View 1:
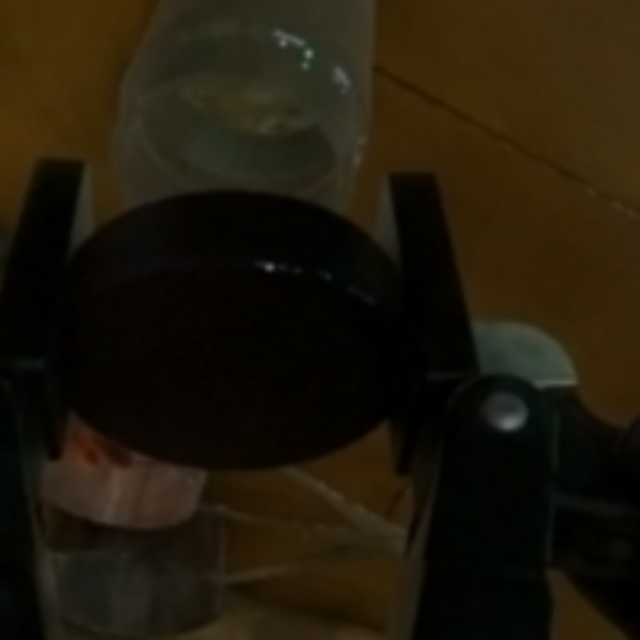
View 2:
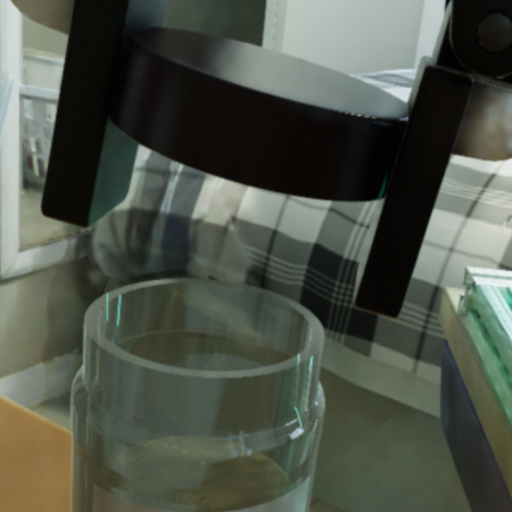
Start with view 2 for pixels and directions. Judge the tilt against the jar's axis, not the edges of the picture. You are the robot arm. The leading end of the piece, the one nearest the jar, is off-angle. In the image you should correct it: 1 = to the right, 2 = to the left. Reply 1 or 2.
1

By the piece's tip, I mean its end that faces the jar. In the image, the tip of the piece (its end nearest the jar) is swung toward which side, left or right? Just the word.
left

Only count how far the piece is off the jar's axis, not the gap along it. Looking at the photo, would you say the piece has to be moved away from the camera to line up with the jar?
No

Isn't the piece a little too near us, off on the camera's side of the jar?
No

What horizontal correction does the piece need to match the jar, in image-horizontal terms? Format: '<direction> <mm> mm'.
left 5.1 mm

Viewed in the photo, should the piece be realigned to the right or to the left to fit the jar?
Left
